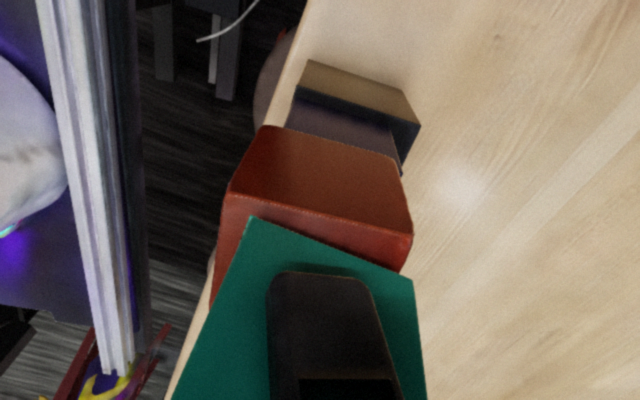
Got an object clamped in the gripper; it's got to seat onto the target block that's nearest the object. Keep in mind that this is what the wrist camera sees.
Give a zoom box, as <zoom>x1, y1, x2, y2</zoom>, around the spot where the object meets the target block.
<zoom>160, 60, 500, 400</zoom>
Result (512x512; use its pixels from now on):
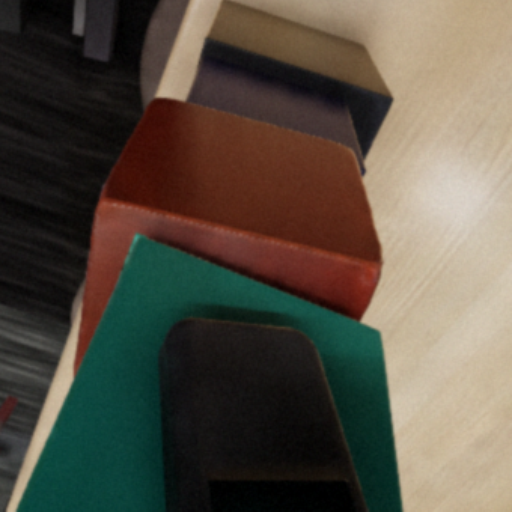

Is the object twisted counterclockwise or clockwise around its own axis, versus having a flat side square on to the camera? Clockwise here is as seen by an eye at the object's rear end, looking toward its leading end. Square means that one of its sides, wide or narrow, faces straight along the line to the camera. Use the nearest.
Clockwise

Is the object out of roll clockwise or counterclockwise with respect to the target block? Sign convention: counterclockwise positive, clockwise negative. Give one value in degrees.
-8

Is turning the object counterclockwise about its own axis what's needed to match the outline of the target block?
Yes

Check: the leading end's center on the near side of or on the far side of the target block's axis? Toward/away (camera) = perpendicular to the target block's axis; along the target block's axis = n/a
Far side

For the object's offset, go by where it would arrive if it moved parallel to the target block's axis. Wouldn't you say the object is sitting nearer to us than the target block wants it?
No

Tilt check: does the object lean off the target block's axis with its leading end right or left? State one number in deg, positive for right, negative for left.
4

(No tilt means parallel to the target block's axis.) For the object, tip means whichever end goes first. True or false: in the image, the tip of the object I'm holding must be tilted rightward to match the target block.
False

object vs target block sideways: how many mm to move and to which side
0.7 mm, left

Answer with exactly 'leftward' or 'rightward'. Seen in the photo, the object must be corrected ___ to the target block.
leftward

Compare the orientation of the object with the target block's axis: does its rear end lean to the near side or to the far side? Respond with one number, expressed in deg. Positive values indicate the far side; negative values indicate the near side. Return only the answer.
4

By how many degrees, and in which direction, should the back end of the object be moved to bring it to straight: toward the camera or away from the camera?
4°, toward the camera

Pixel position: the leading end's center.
[213, 358]

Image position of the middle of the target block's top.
[212, 337]

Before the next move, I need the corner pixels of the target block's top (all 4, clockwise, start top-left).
[93, 195], [391, 268], [299, 440], [68, 392]

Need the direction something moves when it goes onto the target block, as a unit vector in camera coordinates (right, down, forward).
[0.05, -0.54, 0.84]

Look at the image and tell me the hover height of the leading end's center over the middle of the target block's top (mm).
2.8

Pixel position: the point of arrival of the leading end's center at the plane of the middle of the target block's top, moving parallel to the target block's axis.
[214, 346]
